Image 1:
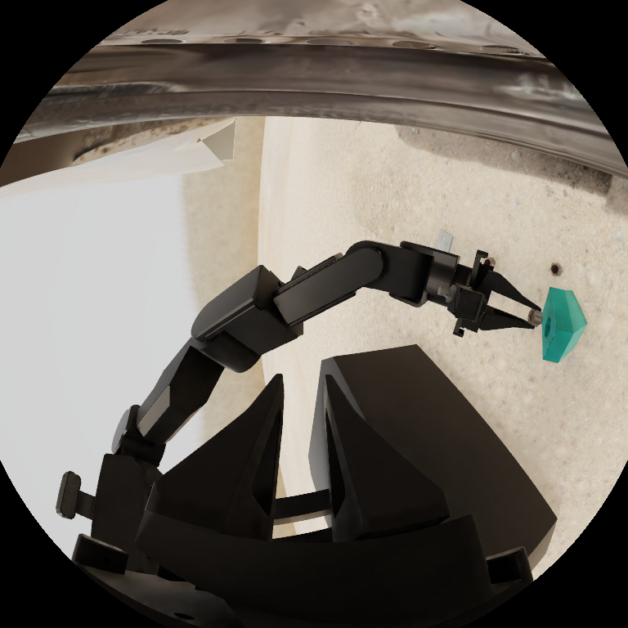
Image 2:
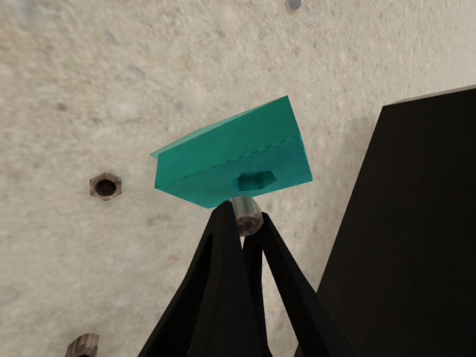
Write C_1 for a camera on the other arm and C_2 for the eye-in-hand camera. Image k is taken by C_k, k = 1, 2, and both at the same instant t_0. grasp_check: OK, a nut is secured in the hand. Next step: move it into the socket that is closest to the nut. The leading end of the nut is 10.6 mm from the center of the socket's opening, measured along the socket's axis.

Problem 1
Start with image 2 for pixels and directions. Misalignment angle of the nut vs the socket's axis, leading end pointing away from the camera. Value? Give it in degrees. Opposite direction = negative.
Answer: 20
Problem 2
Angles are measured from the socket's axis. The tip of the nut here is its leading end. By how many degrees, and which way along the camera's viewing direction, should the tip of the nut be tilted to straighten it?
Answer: 20° toward the camera
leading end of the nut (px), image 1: (540, 319)
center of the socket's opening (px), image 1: (547, 327)
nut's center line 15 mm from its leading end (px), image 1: (531, 316)
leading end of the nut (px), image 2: (238, 202)
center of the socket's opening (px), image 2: (253, 181)
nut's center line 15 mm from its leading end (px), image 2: (242, 226)
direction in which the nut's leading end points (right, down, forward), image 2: [-0.12, -0.67, 0.73]
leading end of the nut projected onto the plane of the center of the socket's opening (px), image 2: (236, 185)
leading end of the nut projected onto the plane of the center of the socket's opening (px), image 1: (547, 321)
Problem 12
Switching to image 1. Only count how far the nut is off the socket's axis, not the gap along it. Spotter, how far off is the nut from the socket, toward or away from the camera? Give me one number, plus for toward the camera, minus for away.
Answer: -6 mm
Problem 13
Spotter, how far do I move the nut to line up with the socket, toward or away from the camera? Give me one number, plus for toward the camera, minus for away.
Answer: +6 mm
